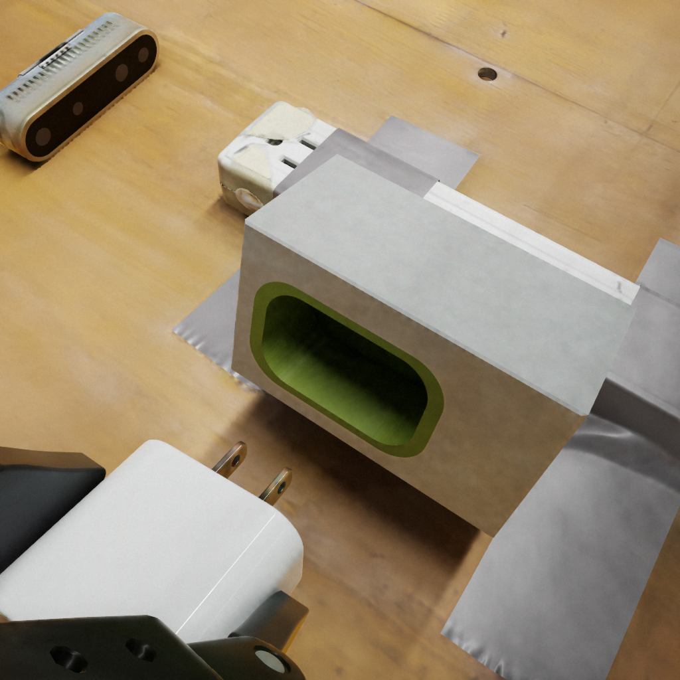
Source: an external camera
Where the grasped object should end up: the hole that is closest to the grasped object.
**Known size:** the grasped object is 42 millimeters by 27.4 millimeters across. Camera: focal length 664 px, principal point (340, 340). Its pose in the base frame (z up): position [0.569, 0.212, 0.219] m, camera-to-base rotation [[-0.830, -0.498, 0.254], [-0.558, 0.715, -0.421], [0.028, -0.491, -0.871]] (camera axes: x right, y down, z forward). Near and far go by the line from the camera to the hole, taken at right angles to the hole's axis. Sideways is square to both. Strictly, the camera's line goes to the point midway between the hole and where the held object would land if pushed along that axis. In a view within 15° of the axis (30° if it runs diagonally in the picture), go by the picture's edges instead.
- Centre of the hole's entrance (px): (338, 372)
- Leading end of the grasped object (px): (267, 459)
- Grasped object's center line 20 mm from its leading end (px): (210, 523)
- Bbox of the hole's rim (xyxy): [262, 295, 427, 445]
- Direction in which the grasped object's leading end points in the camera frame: [0.52, -0.55, 0.65]
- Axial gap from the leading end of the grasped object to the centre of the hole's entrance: 28.5 mm
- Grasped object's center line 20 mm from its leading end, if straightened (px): (209, 524)
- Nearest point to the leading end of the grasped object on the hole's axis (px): (270, 448)
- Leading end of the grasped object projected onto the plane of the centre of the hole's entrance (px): (334, 384)
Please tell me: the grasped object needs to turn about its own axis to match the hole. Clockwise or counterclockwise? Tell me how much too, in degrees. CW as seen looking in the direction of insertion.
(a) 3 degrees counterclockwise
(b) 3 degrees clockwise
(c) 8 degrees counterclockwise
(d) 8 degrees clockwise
d
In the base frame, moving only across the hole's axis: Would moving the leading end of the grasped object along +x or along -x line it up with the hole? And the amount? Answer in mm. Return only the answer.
0.4 mm -x
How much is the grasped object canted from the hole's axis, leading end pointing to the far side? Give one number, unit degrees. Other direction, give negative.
0
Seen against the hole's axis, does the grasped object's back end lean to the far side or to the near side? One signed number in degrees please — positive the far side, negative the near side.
0
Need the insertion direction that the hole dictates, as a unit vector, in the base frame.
[0.00, -0.96, -0.27]
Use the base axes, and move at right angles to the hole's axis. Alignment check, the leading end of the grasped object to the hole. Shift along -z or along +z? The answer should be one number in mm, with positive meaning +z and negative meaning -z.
5.0
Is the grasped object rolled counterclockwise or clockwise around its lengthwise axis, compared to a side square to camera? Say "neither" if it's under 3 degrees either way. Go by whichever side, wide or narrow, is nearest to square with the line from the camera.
Counterclockwise
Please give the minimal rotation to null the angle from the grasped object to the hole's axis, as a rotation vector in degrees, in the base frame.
[0, 0, 0]
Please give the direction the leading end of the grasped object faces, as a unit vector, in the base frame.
[0.00, -0.96, -0.28]
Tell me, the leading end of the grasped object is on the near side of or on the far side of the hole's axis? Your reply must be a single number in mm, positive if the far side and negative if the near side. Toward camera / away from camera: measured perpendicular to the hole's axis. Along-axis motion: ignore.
5.1
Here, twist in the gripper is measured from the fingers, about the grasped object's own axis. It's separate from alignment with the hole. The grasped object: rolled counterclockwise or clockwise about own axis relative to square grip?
Counterclockwise
